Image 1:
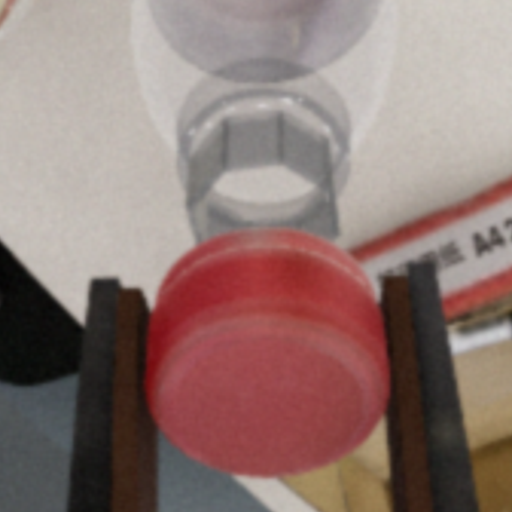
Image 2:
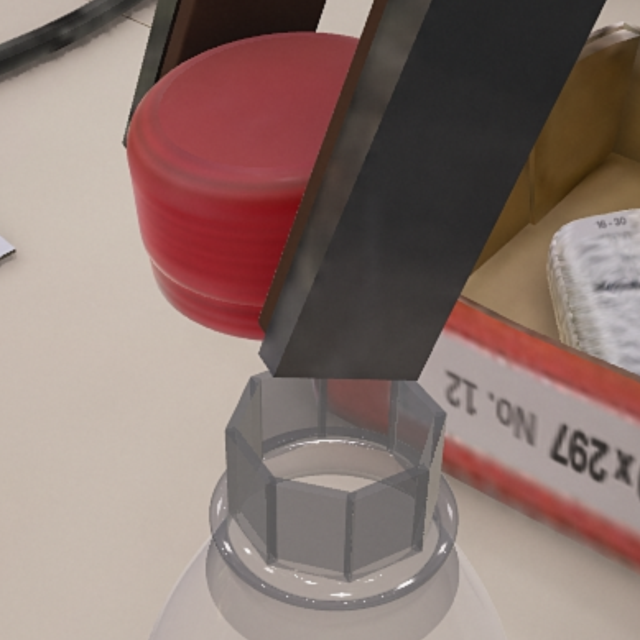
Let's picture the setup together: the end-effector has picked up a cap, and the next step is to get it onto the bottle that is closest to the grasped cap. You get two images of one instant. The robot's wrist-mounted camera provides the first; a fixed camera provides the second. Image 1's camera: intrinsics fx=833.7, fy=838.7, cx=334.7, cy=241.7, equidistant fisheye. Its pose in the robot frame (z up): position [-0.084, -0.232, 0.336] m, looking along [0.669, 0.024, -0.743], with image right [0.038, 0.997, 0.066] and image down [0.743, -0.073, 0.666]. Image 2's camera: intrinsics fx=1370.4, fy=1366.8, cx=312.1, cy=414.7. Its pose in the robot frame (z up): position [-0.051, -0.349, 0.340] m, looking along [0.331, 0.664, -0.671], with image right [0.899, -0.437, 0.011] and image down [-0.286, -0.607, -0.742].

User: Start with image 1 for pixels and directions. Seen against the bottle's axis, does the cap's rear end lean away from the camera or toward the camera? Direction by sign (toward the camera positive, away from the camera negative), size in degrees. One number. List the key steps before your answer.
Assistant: Leading end at (265, 317)
10 mm back along its center line: (266, 366)
If it were straight, that would be at (266, 372)
The difference has a component of 5.3 px toward the camera
At about 4.8 px/mm, that's 5.3 / 4.8 = 1.1 mm
Its rear end leans asin(1.1 / 10) = 6° that way, so its leading end points away from the camera
=> 6

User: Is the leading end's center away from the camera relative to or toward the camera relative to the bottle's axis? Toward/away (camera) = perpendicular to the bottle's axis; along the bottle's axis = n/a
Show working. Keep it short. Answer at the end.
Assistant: Image 1: leading end at (265, 317), bottle at (263, 221)
Image 2: leading end at (299, 247), bottle at (337, 421)
Let g be the gap along the axis, d the offset away from image 1's camera, and s the offset to the right in image 1
s ≈ 0.3 mm
In image 1 it looks 13.5 mm out along the axis: 0.65 g + 0.76 d = 13.5
In image 2 it looks -4.7 mm across the axis (right is positive): 0.92 d - 0.39 s = -4.7
Solving: g = 26.6 mm, d = -5.0 mm
=> toward

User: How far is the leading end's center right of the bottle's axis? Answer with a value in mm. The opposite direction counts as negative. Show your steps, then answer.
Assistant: Leading end at (265, 317), bottle at (263, 221)
Gap along the axis ≈ 26.7 mm
Pushed straight on, it lands at (265, 198)
Its miss has a component of 1.5 px right
Scale that way ≈ 5.97 px/mm
Offset = 1.5 / 5.97 = 0.3 mm
=> 0.3
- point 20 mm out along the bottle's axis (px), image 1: (264, 307)
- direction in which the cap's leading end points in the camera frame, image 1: [-0.08, -0.58, 0.81]
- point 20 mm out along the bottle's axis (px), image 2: (341, 289)
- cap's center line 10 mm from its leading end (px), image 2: (289, 168)
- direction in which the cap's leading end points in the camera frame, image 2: [0.09, 0.72, 0.69]
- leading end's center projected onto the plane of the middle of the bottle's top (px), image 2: (298, 429)
